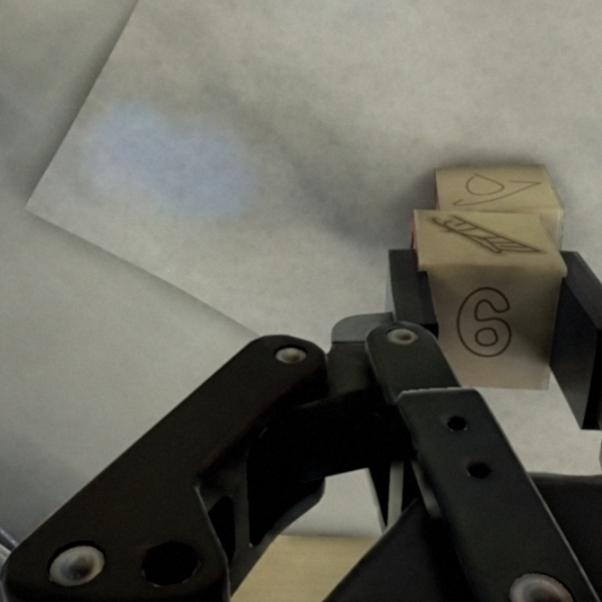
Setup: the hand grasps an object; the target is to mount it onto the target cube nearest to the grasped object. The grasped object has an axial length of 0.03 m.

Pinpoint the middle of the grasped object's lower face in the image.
(469, 267)

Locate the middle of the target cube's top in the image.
(499, 263)

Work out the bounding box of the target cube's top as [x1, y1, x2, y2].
[439, 208, 565, 314]

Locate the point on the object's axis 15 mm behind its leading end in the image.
(477, 296)

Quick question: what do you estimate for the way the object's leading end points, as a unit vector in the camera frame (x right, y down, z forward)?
[0.06, -0.42, 0.91]

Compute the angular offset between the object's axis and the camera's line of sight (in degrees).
27

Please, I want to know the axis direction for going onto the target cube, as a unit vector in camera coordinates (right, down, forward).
[0.08, -0.48, 0.88]

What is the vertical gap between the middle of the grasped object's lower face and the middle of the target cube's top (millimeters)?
5.6

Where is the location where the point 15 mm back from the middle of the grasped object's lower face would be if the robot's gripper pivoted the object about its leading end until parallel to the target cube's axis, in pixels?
(475, 300)

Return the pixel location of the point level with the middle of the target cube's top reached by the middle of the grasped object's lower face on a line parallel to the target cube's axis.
(467, 256)

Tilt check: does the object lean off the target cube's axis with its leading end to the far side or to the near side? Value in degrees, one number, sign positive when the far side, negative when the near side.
3

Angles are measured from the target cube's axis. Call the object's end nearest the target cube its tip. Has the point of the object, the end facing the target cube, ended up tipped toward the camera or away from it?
Away from it

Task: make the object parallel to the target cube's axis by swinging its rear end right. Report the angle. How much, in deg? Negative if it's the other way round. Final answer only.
-2

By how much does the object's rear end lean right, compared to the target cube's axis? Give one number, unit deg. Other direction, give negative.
2

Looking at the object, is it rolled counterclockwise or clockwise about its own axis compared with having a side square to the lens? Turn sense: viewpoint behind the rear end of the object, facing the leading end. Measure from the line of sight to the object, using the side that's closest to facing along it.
Clockwise

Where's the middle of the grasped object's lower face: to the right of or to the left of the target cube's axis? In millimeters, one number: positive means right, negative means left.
-7.2

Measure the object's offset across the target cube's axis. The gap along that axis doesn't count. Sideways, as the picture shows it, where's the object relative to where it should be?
Too far left

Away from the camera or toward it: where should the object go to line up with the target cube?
Away from it

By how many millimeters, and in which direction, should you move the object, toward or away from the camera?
3.9 mm away from the camera

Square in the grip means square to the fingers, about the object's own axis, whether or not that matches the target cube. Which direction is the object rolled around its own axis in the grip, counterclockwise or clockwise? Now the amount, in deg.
1 degree clockwise

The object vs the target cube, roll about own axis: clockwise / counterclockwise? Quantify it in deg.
5 degrees clockwise

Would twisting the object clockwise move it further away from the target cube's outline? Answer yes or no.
Yes
